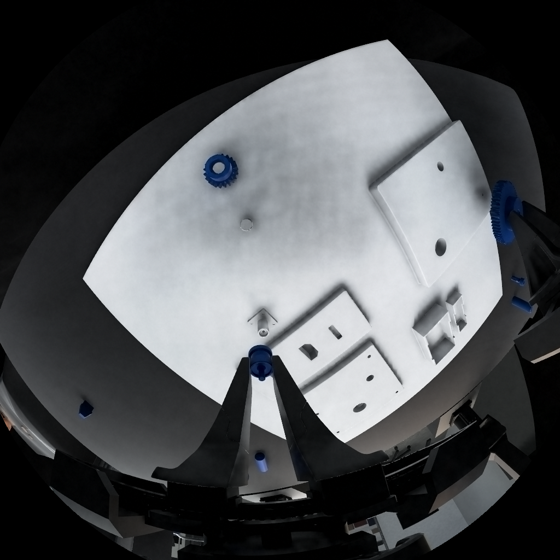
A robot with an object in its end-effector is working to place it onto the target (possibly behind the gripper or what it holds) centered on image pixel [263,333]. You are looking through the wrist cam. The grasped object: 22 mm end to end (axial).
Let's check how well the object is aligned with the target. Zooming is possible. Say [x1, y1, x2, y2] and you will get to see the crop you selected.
[210, 320, 310, 420]
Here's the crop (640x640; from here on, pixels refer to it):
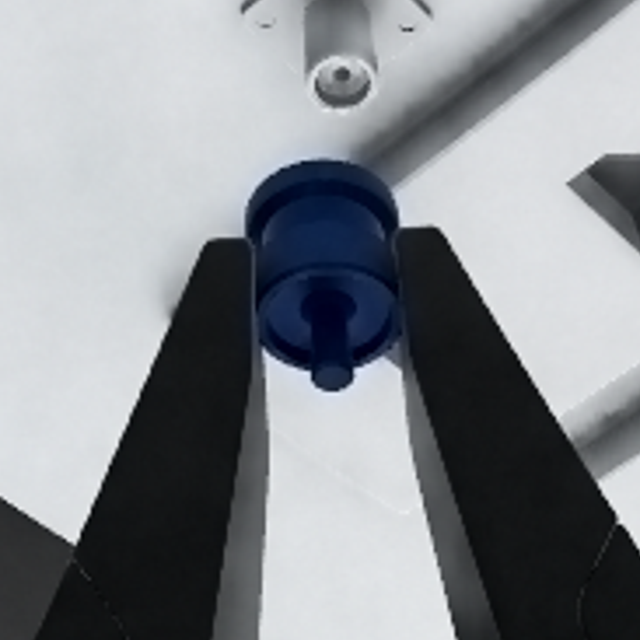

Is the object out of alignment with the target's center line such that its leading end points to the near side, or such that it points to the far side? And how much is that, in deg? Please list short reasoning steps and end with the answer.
If it were straight, the object would be seen about 37° from end-on
It's seen about 38° from end-on
Its rear end leans 38 - 37 = 1° to the far side, so its leading end points to the near side
Answer: 1° to the near side

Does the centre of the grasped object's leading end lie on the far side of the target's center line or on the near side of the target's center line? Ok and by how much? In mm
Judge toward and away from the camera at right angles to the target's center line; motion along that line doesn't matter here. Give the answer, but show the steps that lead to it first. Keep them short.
Leading end at (321, 217), target at (342, 84)
Gap along the axis ≈ 27.5 mm
Pushed straight on, it lands at (313, 71)
Its miss has a component of 14.9 px to the near side
Scale that way ≈ 7.56 px/mm
Offset = 14.9 / 7.56 = 2.0 mm
Answer: 2.0 mm to the near side
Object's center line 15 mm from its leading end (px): (328, 322)
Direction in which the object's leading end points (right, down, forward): [-0.12, -0.32, 0.94]
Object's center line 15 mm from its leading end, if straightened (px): (328, 319)
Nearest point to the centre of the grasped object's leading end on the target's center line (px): (356, 231)
